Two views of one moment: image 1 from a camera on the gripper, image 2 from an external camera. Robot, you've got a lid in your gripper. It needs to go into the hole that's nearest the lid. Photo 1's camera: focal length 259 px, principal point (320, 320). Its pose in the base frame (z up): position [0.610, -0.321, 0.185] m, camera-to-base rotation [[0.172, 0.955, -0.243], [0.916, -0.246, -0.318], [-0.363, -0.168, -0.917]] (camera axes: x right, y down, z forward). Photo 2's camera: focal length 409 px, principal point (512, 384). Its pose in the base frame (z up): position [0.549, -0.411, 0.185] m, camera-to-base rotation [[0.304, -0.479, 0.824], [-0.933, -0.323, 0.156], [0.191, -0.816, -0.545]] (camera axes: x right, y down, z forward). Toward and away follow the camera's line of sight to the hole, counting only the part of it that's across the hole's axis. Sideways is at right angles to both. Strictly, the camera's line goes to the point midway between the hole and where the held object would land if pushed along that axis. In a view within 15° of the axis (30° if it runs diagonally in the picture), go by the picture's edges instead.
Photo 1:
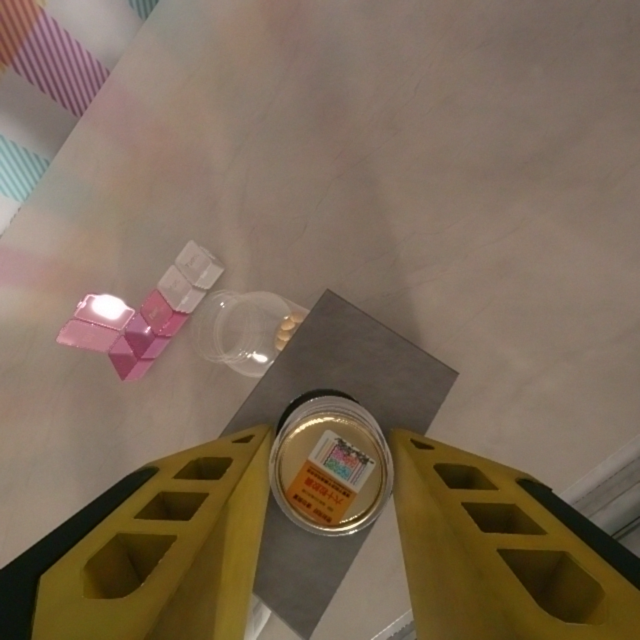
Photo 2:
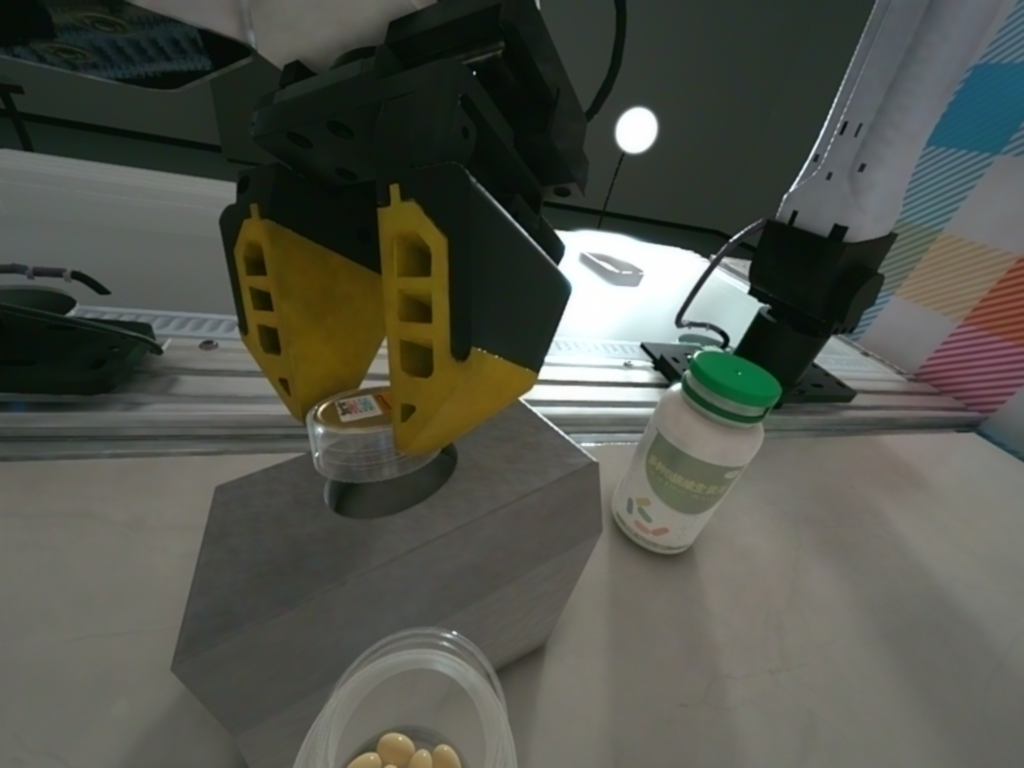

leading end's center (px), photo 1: (331, 450)
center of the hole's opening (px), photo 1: (324, 444)
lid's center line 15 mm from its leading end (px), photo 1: (330, 471)
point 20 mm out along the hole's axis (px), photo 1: (324, 459)
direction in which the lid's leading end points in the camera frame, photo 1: [0.07, 0.06, 1.00]
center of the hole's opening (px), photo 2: (392, 468)
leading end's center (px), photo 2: (381, 448)
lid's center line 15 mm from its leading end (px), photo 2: (375, 405)
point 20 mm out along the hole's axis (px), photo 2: (374, 416)
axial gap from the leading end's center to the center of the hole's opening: 7.4 mm
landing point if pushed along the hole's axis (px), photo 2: (387, 466)
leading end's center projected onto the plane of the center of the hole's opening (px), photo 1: (330, 445)

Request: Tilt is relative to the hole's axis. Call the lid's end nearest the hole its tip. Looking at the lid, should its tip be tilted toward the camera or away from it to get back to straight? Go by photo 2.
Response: away

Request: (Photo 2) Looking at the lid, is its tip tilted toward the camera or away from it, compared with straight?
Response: toward

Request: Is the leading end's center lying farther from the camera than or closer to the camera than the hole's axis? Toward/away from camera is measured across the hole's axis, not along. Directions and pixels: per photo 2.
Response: farther

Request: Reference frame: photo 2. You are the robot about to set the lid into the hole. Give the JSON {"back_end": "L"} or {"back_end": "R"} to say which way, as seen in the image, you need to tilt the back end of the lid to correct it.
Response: {"back_end": "L"}

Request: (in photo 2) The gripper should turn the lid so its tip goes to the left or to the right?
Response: So the tip goes to the right.

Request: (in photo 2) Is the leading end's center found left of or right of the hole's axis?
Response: left

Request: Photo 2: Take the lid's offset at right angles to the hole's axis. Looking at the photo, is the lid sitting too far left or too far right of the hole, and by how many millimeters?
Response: Too far left, 1.2 mm

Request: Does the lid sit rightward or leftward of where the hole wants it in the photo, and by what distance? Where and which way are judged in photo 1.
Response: Rightward, 2.4 mm

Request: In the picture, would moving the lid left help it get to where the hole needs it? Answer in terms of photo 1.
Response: Yes
